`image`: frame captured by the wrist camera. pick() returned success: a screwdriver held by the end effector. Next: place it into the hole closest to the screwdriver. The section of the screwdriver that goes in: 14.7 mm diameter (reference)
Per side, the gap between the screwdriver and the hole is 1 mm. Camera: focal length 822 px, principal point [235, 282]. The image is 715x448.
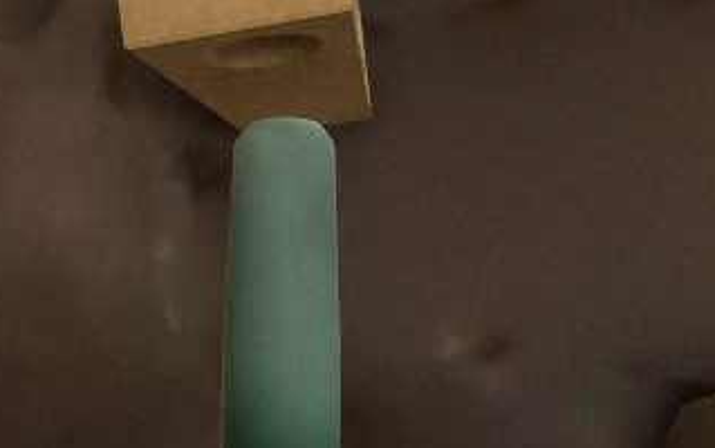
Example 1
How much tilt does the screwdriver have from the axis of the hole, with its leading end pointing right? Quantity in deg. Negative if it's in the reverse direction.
8

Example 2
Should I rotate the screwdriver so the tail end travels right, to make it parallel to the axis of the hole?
Yes

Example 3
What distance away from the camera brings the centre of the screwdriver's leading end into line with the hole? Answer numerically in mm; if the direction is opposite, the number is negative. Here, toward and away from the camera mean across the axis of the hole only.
-1.6

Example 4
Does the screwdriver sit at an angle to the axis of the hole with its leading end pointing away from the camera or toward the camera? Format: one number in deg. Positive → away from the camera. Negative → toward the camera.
8

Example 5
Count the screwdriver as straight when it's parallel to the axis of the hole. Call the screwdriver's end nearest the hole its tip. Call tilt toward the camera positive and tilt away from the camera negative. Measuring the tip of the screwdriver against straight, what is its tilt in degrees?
-8°

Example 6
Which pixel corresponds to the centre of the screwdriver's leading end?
[284, 121]

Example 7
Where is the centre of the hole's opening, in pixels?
[261, 52]

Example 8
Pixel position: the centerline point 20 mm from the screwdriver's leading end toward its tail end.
[282, 263]

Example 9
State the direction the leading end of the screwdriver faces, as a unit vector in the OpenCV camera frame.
[0.02, -1.00, 0.09]

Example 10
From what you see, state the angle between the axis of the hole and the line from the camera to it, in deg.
76

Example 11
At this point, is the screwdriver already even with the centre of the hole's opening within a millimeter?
No

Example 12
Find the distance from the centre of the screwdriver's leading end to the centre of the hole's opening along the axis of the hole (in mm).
9.5

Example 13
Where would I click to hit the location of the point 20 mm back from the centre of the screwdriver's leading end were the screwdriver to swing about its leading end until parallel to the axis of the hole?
[301, 263]

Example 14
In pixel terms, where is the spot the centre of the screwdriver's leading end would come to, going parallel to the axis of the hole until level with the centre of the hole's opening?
[276, 53]
